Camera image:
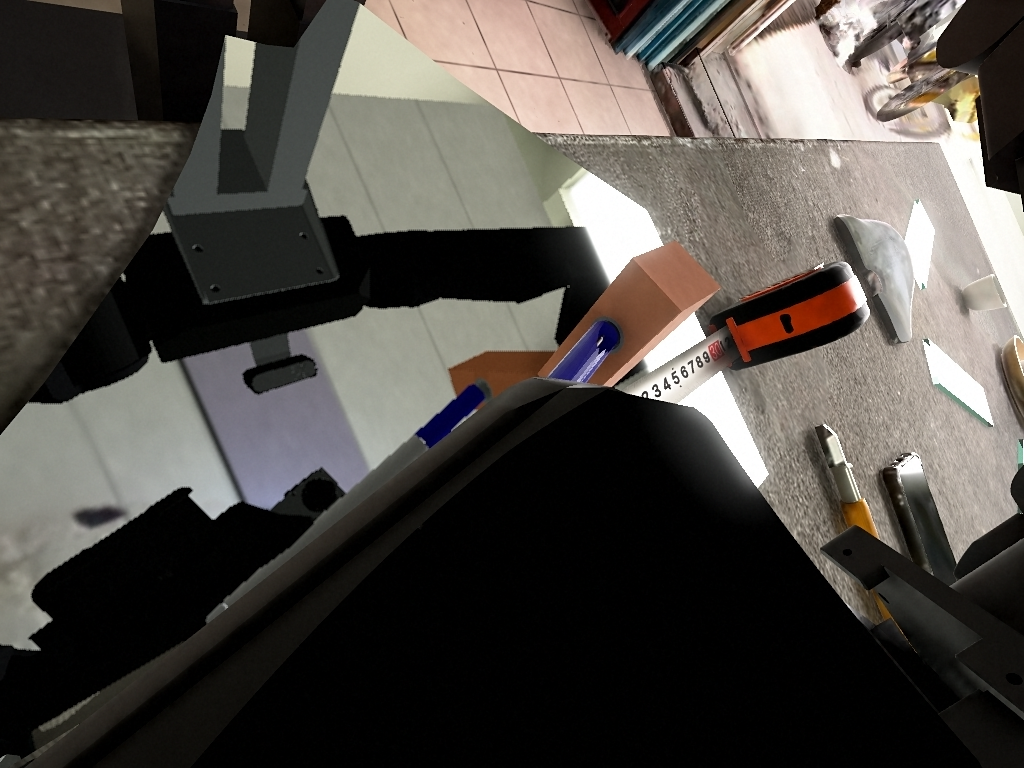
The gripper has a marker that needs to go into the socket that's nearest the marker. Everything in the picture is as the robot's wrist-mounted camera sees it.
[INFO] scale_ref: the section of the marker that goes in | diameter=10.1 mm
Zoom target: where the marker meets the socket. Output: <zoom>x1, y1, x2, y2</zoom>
<zoom>500, 280, 650, 430</zoom>
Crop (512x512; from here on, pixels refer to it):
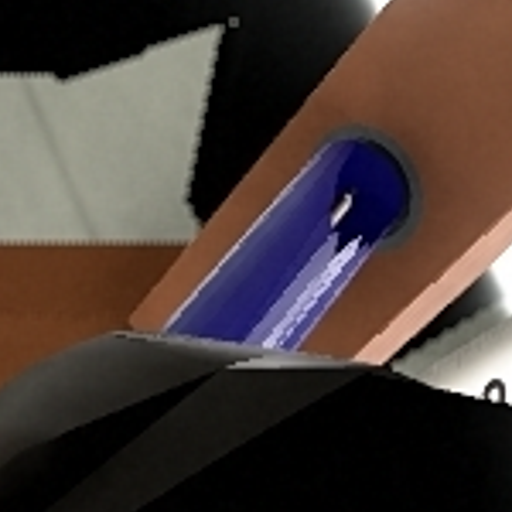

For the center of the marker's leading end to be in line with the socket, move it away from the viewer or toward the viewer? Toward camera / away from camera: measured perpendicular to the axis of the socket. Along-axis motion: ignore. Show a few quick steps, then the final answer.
Leading end at (356, 185), socket at (364, 189)
Gap along the axis ≈ 2.6 mm
Pushed straight in, it lands at (371, 177)
Its miss has a component of 12.3 px toward the viewer
Scale that way ≈ 7.97 px/mm
Offset = 12.3 / 7.97 = 1.5 mm
So: away

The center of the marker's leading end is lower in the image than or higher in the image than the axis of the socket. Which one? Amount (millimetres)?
higher, 0.7 mm

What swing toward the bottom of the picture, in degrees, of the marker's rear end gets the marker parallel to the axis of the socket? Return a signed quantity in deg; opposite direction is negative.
-13

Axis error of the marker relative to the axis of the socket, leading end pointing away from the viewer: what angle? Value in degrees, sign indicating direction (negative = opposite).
5
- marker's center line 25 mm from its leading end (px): (245, 320)
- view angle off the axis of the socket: 39°
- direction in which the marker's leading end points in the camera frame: [0.53, -0.55, 0.65]
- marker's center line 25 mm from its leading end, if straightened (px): (195, 274)
